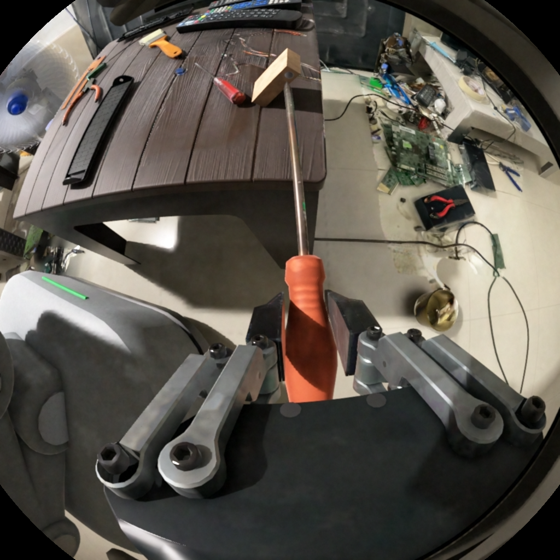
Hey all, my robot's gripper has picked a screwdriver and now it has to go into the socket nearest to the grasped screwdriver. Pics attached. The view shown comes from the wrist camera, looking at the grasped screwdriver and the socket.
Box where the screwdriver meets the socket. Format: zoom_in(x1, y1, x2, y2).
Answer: zoom_in(240, 30, 340, 130)
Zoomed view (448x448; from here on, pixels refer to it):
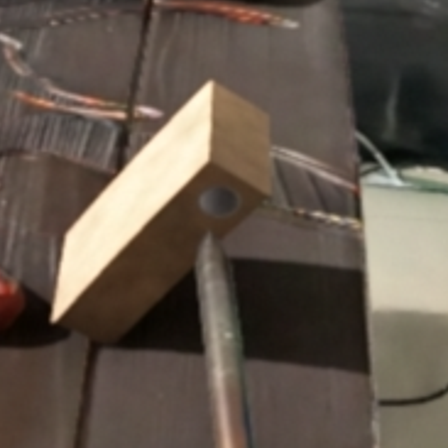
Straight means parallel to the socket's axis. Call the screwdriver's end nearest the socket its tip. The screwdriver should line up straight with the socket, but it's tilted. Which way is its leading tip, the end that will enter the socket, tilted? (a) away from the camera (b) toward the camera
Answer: b
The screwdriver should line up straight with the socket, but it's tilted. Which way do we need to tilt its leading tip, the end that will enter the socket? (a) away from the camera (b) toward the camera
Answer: a
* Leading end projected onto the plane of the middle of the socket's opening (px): (210, 203)
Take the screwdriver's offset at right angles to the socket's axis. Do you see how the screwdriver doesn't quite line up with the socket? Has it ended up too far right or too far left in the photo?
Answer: It's ended up too far left.
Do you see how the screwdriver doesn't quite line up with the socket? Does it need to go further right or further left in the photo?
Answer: It needs to go further right.
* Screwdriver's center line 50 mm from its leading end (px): (233, 427)
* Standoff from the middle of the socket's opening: 10 mm
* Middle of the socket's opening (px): (219, 201)
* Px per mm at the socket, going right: 5.7
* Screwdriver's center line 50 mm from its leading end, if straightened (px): (201, 418)
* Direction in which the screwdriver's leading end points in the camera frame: [-0.06, -1.00, 0.07]
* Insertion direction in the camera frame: [0.04, -0.99, 0.11]
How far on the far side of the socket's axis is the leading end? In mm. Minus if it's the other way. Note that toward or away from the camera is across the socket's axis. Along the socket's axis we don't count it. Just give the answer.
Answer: +1
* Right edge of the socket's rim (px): (238, 202)
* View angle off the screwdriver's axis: 39°
